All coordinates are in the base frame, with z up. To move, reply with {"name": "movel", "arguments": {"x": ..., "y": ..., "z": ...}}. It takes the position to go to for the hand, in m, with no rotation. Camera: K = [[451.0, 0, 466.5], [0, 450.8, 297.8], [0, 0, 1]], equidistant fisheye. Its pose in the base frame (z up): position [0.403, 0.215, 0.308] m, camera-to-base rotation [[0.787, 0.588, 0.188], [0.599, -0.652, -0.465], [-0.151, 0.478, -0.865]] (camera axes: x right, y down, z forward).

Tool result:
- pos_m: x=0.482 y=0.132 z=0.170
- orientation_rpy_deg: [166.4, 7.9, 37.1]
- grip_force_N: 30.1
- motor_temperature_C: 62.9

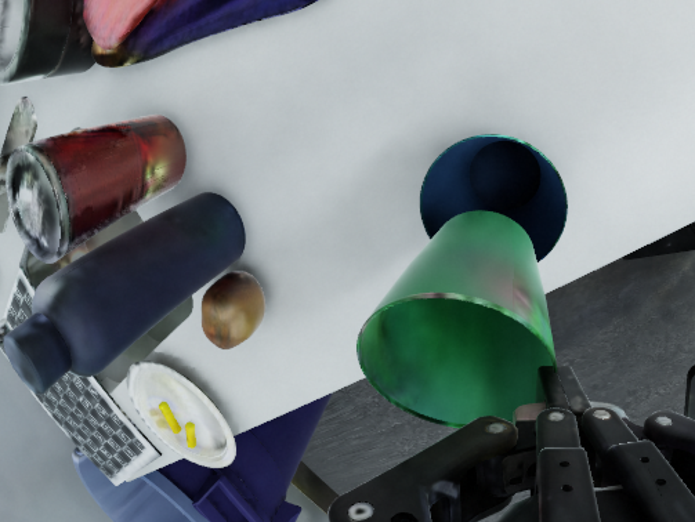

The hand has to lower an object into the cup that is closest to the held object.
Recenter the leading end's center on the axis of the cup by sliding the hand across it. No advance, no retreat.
{"name": "movel", "arguments": {"x": 0.472, "y": 0.150, "z": 0.170}}
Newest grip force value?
30.1 N
